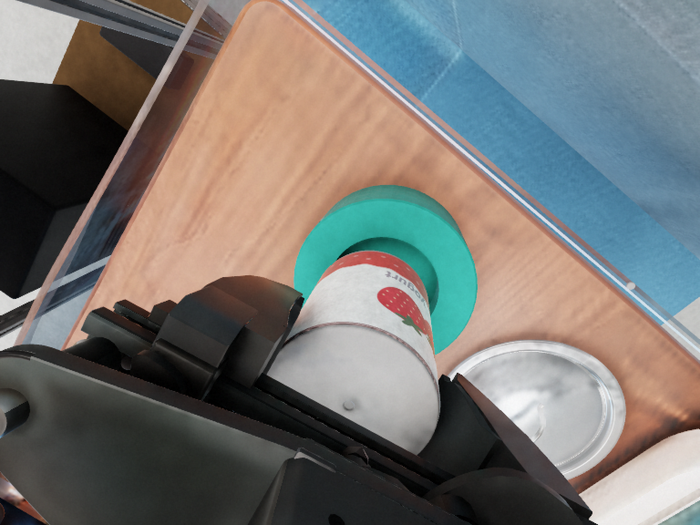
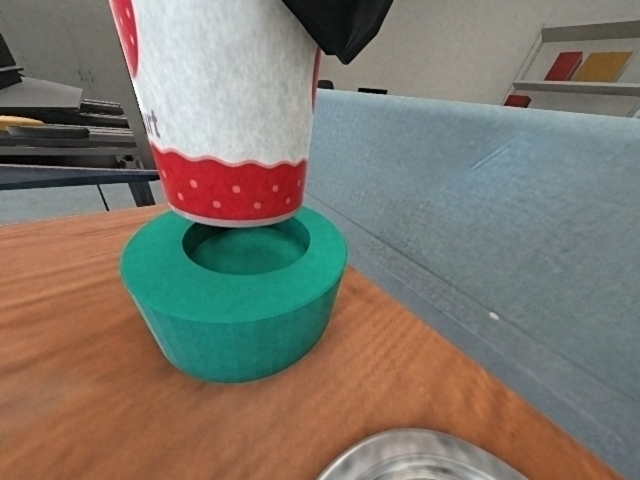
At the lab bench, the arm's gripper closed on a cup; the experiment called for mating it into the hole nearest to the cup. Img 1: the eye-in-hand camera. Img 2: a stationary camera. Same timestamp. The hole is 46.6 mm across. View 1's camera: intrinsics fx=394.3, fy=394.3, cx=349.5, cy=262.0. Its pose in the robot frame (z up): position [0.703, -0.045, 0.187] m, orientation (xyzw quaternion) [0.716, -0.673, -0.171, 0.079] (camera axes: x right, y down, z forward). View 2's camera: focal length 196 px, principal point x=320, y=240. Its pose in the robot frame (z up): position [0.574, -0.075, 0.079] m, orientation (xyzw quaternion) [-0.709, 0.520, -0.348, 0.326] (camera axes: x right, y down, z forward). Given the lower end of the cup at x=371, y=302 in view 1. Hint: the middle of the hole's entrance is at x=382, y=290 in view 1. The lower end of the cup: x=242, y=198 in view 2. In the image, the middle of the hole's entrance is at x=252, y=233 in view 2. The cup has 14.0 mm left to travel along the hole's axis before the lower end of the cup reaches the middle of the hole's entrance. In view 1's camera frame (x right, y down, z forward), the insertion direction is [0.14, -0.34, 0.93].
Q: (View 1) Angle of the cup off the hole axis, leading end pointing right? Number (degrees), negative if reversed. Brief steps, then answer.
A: Leading end at x=371, y=302
50 mm back along its center line: x=354, y=380
If it were straight, that would be at x=354, y=383
The difference has a component of 1.0 px left
At about 3.69 px/mm, that's 1.0 / 3.69 = 0.3 mm
Its tail end leans asin(0.3 / 50) = 0° that way
Answer: 0
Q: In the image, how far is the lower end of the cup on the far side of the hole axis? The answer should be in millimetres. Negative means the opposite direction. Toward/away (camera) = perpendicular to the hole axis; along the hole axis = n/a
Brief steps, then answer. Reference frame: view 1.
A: View 1: leading end at x=371, y=302, hole at x=382, y=290
View 2: leading end at x=242, y=198, hole at x=252, y=233
Let g be the gap along the axis, d the offset away from view 1's camera, and s the offset to the right in view 1
s ≈ -3.7 mm
In view 1 it looks 5.6 mm out along the axis: 0.41 g + 0.91 d + 0.02 s = 5.6
In view 2 it looks 12.9 mm out along the axis: 0.84 g - 0.44 d - 0.31 s = 12.9
Solving: g = 14.0 mm, d = -0.1 mm
Answer: -0.1
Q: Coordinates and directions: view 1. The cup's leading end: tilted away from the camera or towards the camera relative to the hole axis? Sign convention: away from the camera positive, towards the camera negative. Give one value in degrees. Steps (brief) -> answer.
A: Leading end at x=371, y=302
50 mm back along its center line: x=354, y=380
If it were straight, that would be at x=354, y=383
The difference has a component of 2.4 px towards the camera
At about 3.04 px/mm, that's 2.4 / 3.04 = 0.8 mm
Its tail end leans asin(0.8 / 50) = 1° that way, so its leading end points away from the camera
Answer: 1
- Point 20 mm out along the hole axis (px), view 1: x=379, y=311
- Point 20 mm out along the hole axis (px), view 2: x=250, y=184
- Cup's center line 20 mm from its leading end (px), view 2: x=238, y=136
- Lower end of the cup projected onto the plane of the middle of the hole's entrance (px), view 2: x=244, y=230
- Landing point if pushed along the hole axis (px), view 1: x=374, y=288
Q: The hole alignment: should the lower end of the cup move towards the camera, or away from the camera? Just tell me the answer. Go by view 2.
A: Towards
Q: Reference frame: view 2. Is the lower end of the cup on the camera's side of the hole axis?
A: No
